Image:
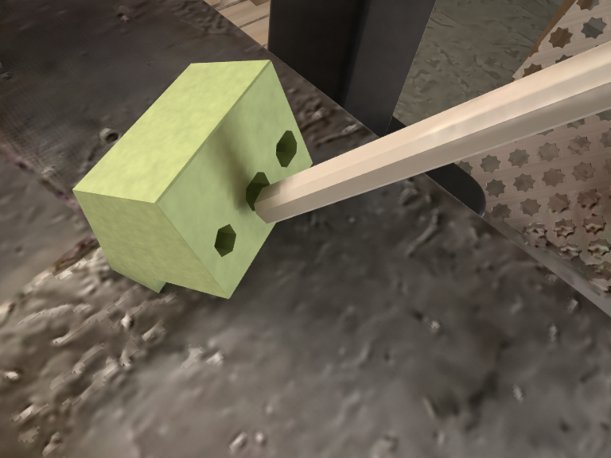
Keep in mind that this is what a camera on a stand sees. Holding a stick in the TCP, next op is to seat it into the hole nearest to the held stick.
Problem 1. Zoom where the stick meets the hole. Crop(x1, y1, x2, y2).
crop(200, 120, 360, 280)
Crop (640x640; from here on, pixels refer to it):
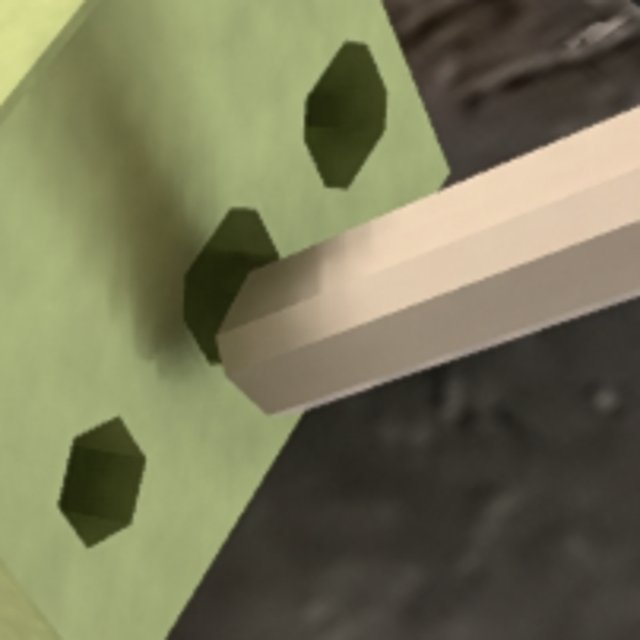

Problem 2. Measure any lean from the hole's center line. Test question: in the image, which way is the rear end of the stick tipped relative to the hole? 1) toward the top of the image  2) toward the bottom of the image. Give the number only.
1

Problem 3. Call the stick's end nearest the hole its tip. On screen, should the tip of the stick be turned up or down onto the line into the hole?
up

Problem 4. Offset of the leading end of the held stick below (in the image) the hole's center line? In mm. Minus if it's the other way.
3.7

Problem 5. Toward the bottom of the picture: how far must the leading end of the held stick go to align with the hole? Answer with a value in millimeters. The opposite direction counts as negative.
-3.7

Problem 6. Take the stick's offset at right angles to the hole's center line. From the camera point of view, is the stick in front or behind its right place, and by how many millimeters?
In front, 3.2 mm

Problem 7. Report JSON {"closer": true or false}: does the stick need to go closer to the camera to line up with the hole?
{"closer": false}

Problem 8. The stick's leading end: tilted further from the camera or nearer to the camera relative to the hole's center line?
Further

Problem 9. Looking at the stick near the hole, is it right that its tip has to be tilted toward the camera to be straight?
Yes
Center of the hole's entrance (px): (233, 286)
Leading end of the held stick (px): (272, 342)
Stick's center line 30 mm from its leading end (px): (592, 220)
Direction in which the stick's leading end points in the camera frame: [-0.71, 0.22, 0.67]
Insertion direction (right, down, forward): [-0.85, -0.14, 0.51]
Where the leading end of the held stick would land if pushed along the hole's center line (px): (200, 332)
